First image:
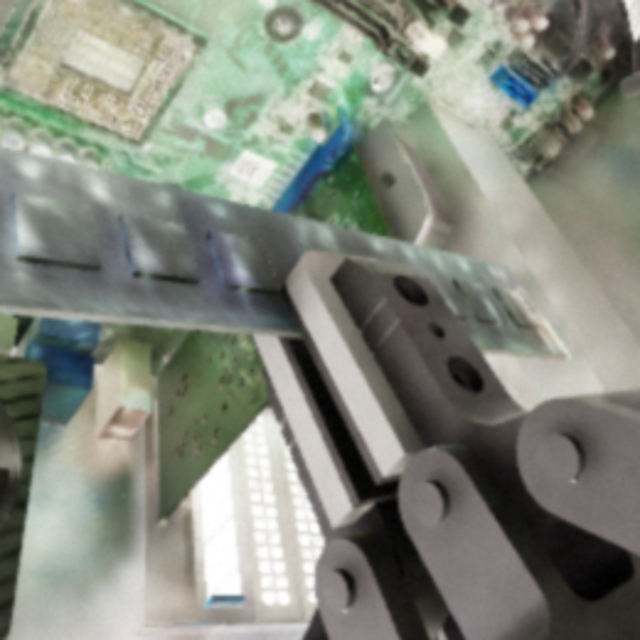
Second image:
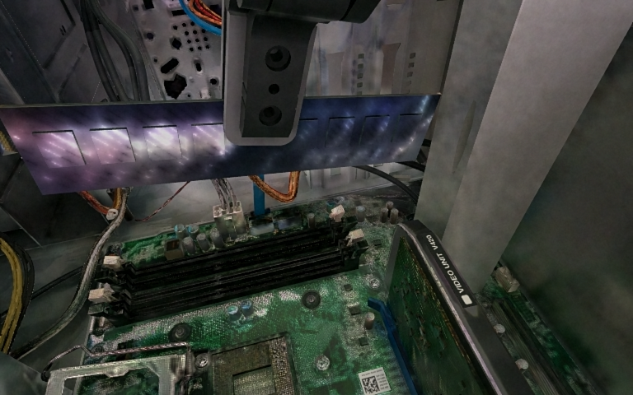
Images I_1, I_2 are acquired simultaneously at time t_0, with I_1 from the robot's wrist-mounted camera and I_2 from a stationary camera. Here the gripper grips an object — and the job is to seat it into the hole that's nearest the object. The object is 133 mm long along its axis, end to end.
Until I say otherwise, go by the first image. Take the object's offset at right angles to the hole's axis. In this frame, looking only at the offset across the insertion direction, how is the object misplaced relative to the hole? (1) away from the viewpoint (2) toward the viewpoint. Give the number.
2
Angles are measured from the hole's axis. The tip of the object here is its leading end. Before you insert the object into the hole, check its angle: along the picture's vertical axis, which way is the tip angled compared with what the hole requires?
Up
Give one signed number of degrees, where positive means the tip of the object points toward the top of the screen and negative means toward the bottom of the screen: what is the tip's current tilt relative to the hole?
8
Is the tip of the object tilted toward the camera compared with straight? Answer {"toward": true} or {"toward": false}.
{"toward": false}
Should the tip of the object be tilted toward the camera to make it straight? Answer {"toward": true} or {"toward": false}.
{"toward": true}
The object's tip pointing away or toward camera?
away
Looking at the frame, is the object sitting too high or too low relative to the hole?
Too high
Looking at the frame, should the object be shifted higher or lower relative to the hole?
Lower
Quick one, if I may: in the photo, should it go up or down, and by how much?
Down, 15.9 mm
